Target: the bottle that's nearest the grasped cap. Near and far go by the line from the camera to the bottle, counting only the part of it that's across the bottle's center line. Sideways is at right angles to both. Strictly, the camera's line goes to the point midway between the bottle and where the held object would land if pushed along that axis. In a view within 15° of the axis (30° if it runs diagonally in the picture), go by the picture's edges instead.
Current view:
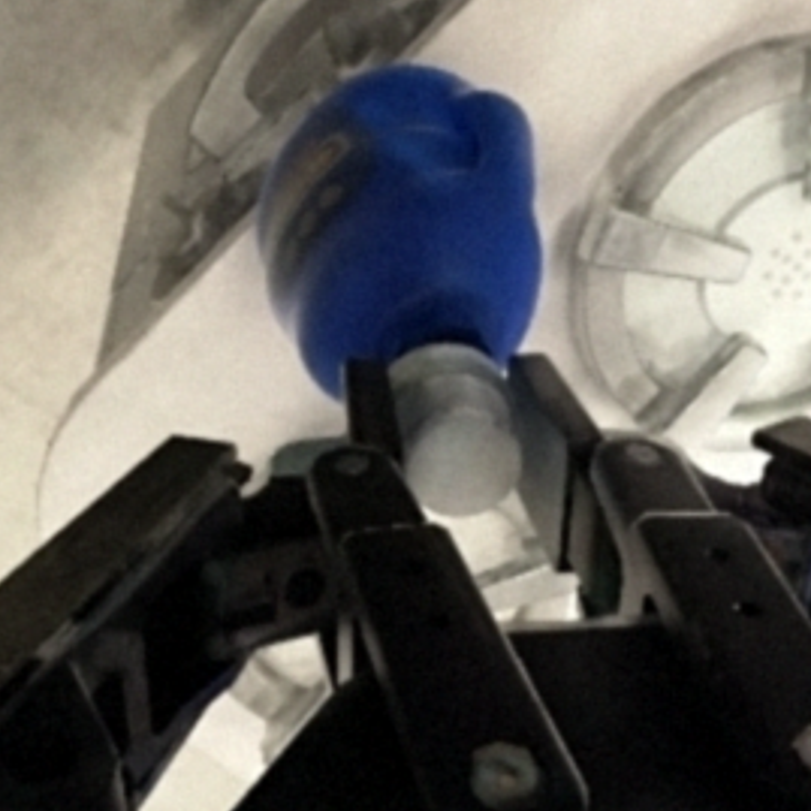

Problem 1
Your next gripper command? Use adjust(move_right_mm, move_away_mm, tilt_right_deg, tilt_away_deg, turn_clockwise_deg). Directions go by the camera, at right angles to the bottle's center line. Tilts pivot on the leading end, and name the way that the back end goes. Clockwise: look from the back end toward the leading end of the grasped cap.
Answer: adjust(2.6, -3.6, 1, 6, 0)
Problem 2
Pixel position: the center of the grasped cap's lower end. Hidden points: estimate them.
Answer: (440, 405)
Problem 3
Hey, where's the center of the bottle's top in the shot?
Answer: (442, 371)
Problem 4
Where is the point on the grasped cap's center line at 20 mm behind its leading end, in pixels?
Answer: (460, 457)
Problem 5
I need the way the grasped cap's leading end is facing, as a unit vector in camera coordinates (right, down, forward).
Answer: [-0.08, -0.40, 0.91]
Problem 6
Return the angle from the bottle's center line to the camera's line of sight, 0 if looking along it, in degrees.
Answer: 31 degrees
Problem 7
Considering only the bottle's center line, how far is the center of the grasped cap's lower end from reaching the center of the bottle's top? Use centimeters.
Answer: 0.47 cm
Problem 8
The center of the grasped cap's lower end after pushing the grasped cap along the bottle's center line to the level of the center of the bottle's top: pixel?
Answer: (435, 392)
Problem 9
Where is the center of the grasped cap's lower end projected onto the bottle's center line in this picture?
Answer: (447, 383)
